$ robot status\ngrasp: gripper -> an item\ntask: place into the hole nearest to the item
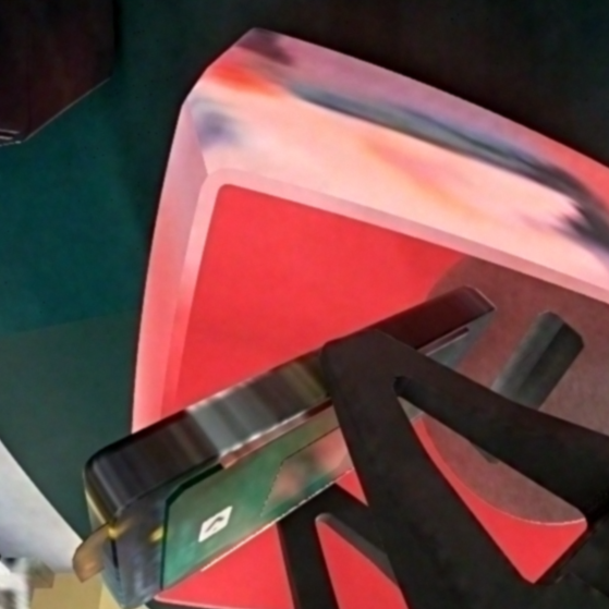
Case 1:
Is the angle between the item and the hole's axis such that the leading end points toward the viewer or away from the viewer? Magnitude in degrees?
1 degree away
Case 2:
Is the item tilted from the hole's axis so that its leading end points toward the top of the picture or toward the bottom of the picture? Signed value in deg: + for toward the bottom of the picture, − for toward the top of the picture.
-7
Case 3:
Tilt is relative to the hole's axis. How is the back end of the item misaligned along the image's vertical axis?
Tilted down
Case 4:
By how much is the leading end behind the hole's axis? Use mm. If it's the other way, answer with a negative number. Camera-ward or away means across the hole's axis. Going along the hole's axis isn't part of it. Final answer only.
7
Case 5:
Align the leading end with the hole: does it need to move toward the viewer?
yes
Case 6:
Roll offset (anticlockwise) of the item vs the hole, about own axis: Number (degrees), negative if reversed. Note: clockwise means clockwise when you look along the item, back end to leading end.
-6
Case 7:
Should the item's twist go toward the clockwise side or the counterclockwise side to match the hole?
counterclockwise
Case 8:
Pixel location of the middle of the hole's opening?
(518, 392)
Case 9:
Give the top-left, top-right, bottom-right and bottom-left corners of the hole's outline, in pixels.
(544, 303), (587, 341), (494, 468), (460, 433)
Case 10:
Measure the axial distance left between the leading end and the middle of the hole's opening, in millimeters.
19
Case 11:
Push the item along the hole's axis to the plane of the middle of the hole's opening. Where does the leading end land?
(480, 344)
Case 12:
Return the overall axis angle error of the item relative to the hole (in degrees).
7
